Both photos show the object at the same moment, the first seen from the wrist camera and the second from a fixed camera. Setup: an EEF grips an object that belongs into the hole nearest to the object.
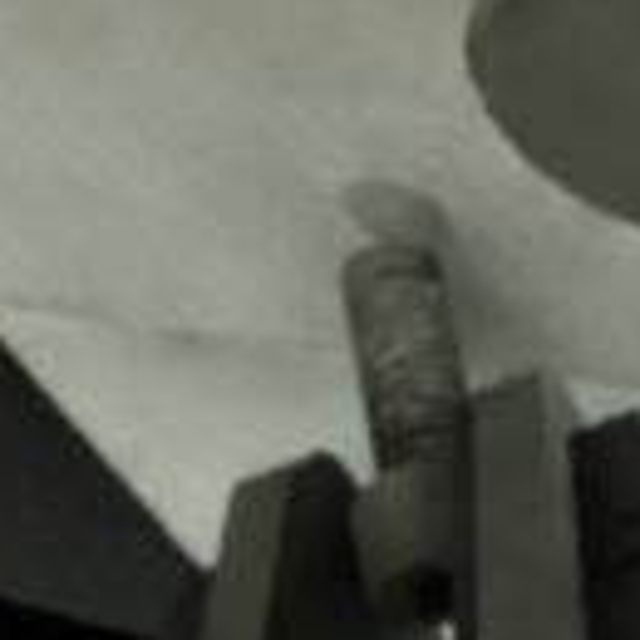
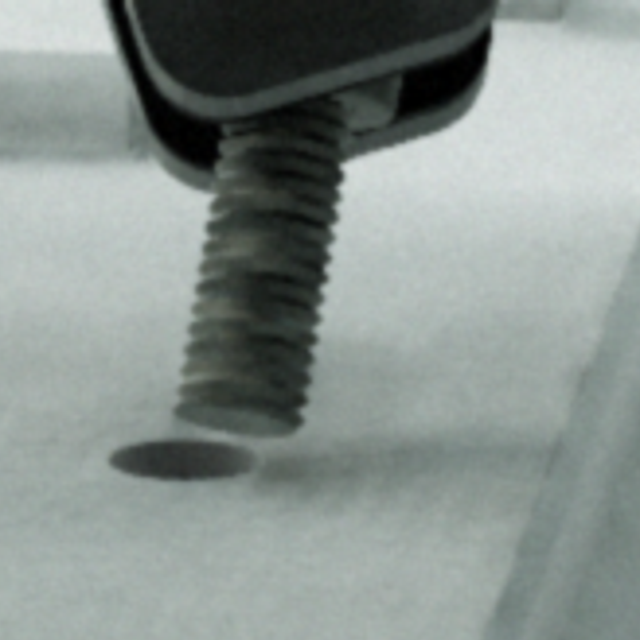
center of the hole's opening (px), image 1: x=396, y=217
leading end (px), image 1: x=390, y=268
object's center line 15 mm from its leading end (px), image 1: x=423, y=435
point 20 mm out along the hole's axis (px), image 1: x=307, y=439
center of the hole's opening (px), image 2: x=185, y=458
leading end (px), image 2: x=238, y=422
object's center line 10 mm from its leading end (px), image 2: x=265, y=261
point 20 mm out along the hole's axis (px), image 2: x=183, y=133
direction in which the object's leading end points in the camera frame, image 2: [-0.16, 0.98, -0.13]
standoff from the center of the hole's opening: 2.6 mm
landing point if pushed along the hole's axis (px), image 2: x=238, y=464
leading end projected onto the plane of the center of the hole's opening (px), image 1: x=400, y=241
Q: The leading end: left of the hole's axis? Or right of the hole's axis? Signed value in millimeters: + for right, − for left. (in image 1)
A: 1.0
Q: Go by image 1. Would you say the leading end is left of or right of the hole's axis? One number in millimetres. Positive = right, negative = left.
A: 1.0
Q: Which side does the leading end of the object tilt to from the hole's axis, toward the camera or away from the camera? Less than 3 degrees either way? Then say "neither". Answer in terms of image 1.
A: away
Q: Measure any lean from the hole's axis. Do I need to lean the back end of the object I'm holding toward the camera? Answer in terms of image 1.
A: No.
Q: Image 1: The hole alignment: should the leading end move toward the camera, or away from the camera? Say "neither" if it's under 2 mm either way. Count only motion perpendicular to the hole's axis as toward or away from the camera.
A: toward
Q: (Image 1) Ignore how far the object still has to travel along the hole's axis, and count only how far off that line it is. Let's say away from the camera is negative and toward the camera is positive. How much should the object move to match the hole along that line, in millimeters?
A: +3.2 mm
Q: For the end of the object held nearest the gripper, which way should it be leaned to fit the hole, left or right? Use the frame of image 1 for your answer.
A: left
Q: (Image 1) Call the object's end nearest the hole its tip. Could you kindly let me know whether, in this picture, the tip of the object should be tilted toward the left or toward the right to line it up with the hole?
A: The tip should be tilted toward the right.
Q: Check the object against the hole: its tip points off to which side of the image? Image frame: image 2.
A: Left
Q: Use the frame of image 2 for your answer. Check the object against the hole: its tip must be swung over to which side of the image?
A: Right
